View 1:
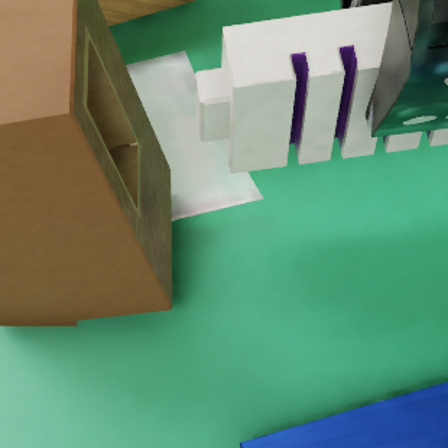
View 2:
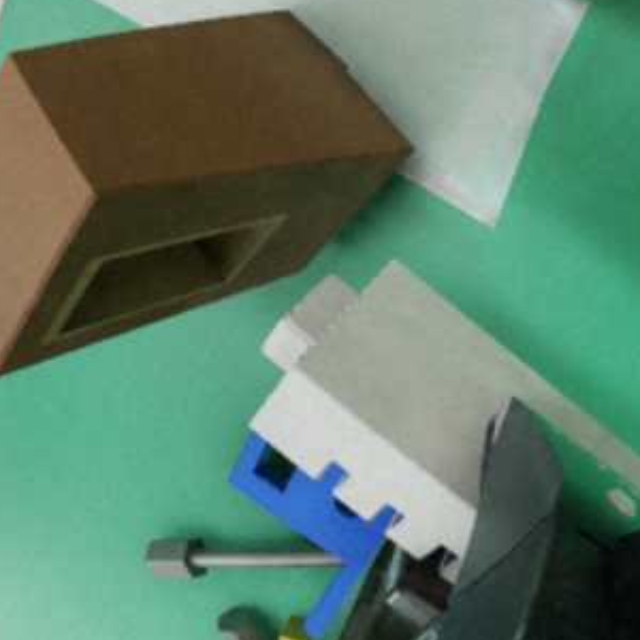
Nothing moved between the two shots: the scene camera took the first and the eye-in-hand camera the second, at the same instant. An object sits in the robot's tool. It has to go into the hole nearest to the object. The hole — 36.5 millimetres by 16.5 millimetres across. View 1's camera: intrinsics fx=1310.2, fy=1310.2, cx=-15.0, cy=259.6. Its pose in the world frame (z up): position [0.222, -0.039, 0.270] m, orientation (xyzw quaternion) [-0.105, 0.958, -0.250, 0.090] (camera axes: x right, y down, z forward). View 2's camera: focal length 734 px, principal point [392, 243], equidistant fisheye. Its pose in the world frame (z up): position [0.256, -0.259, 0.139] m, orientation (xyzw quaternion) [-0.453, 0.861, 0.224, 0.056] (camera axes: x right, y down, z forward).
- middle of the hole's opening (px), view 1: [114, 126]
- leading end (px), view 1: [197, 107]
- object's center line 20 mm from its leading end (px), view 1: [297, 93]
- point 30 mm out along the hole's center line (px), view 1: [266, 102]
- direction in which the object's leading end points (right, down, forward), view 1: [-0.99, 0.13, 0.10]
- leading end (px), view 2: [296, 309]
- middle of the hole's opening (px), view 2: [173, 273]
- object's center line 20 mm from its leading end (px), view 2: [403, 397]
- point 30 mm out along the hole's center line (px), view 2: [296, 439]
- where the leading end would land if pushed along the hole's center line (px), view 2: [236, 231]
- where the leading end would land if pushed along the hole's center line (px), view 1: [125, 119]
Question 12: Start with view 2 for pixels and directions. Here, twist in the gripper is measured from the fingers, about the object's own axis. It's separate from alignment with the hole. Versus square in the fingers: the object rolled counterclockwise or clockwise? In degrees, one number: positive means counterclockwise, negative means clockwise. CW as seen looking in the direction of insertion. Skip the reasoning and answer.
+8
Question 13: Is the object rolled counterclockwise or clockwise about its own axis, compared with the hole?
counterclockwise
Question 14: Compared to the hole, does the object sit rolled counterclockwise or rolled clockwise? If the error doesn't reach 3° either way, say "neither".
counterclockwise
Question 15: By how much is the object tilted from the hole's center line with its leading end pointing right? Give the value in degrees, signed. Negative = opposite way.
-13
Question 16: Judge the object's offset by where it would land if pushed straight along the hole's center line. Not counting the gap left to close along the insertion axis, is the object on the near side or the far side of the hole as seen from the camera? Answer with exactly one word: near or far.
far
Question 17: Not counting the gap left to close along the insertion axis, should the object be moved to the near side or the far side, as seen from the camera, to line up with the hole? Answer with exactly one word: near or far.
near
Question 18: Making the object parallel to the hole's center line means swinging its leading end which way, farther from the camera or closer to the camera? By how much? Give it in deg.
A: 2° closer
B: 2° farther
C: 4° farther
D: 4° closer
C
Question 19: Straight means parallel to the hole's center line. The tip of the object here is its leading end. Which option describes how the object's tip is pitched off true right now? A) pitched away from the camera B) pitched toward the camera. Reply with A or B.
B
